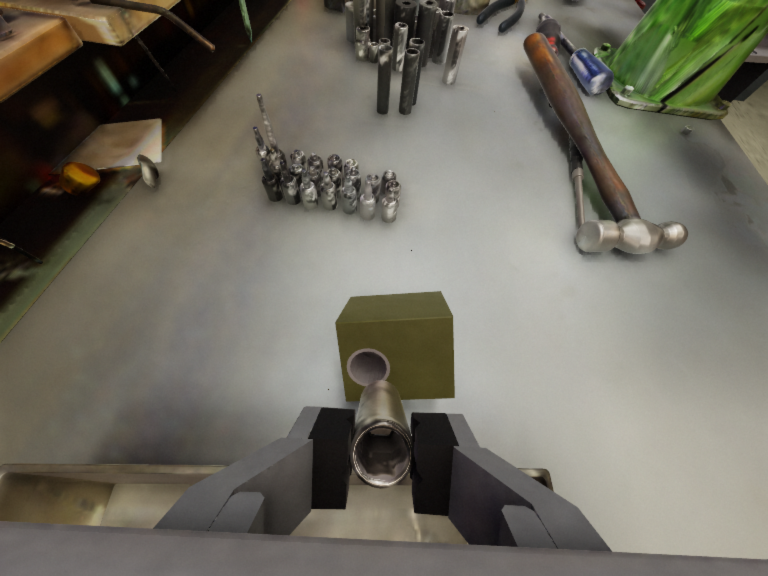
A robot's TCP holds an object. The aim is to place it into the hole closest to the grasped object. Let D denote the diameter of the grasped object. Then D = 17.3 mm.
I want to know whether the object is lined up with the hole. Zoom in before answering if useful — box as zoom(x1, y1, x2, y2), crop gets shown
zoom(240, 230, 570, 560)
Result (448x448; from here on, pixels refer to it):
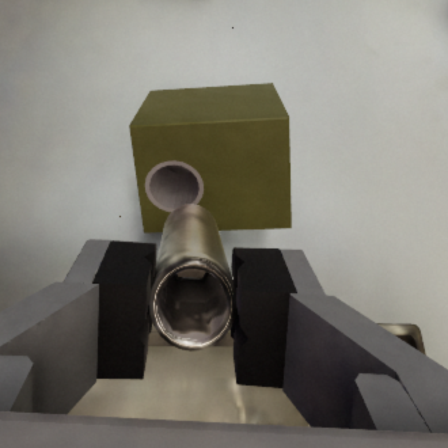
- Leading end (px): (190, 230)
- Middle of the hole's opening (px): (174, 187)
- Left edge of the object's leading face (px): (163, 226)
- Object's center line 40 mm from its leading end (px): (192, 283)
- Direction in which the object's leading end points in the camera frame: [-0.02, 0.11, 0.99]
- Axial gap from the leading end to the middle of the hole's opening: 25.7 mm
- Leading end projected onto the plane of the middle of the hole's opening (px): (195, 187)
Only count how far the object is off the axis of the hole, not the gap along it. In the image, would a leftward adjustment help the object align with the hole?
Yes
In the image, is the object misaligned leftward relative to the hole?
No
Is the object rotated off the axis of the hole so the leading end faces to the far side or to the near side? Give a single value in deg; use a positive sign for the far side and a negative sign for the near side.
+21.9
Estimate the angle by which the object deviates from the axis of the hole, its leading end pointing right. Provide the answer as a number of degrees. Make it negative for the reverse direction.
-1.3
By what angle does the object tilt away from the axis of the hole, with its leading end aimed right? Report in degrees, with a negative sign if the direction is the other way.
-1.3
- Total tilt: 22.0°
